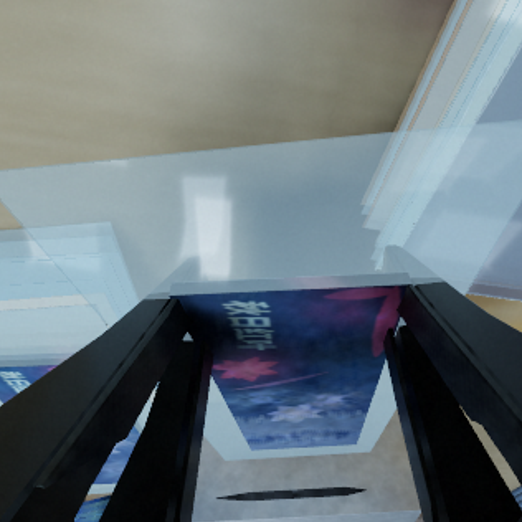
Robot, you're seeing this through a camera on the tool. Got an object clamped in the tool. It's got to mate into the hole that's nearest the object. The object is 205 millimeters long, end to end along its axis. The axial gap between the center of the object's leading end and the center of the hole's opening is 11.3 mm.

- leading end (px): (298, 456)
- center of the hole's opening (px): (291, 494)
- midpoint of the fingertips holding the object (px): (292, 272)
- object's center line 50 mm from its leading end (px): (296, 431)
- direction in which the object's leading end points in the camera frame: [0.02, 0.71, 0.70]
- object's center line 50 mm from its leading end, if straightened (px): (296, 414)
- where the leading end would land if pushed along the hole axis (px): (298, 463)
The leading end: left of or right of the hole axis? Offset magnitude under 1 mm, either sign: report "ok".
right
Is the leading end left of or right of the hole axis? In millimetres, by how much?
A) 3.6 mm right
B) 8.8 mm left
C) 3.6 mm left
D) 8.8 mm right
A
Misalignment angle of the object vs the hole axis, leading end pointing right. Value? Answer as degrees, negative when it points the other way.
0
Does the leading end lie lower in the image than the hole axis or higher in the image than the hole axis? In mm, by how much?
higher, 12.8 mm
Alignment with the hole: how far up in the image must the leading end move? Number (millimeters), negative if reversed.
-12.8
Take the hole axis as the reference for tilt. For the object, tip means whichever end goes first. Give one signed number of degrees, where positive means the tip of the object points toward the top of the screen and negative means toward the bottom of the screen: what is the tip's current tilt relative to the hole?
8
